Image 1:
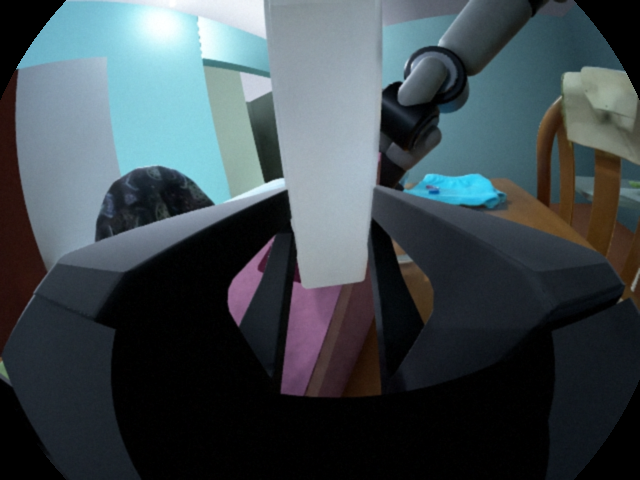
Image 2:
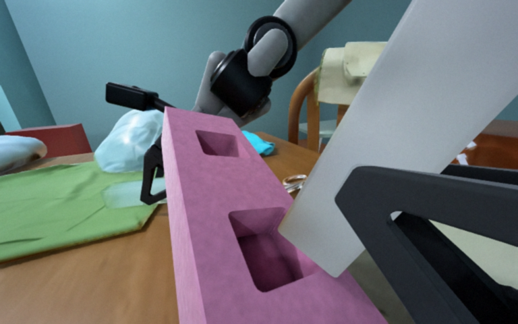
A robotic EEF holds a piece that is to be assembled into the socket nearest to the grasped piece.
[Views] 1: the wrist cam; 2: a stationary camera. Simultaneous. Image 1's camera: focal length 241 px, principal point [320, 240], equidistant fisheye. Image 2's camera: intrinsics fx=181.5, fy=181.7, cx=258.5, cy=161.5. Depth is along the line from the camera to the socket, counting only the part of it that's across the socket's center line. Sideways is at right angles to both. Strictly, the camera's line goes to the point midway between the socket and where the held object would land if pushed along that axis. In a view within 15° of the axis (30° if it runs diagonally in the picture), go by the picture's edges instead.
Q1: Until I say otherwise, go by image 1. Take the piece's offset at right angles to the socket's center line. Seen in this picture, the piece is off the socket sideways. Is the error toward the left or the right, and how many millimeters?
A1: Toward the right, 14 mm

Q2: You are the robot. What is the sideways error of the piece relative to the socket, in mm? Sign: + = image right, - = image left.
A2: +14 mm

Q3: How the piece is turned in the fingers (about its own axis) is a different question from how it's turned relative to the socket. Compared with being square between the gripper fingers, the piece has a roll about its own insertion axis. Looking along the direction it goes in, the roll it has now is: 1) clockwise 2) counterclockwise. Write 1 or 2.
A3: 2

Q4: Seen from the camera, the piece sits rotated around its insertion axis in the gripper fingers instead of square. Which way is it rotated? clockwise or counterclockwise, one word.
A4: counterclockwise

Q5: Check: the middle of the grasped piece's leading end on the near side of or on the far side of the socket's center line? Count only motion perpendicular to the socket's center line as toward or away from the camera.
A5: Near side

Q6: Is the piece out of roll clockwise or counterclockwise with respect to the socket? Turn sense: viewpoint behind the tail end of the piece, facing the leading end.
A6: Counterclockwise

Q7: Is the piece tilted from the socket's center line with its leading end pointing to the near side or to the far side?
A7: Near side

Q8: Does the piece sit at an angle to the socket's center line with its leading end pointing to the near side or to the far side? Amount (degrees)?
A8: Near side, 2°

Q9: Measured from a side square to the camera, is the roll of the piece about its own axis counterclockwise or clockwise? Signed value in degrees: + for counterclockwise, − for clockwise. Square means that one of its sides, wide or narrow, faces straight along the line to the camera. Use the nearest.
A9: 8

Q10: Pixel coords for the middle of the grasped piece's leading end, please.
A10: [329, 262]

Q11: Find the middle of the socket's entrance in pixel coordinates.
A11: [298, 253]

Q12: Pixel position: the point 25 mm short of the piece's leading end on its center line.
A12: [327, 219]

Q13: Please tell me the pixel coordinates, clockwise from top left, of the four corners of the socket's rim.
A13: [282, 226], [338, 236], [318, 287], [254, 271]

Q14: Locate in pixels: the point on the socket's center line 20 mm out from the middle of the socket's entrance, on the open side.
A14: [292, 222]

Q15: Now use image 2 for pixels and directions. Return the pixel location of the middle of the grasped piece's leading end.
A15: [314, 235]

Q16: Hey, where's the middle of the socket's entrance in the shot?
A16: [275, 239]

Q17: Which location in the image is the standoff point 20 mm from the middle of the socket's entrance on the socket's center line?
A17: [296, 206]

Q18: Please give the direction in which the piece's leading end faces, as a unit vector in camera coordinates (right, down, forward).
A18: [-0.34, 0.83, 0.44]

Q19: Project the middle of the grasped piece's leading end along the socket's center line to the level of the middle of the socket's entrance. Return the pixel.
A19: [310, 240]

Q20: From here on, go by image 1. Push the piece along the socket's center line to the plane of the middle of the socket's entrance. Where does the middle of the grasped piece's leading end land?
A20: [329, 267]

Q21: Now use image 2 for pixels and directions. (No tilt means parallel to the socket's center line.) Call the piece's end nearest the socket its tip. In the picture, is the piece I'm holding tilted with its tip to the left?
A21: No

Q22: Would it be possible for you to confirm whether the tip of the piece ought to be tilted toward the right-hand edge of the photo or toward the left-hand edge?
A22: It ought to be tilted toward the left-hand edge.

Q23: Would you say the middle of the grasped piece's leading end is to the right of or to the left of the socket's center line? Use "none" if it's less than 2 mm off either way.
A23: Right
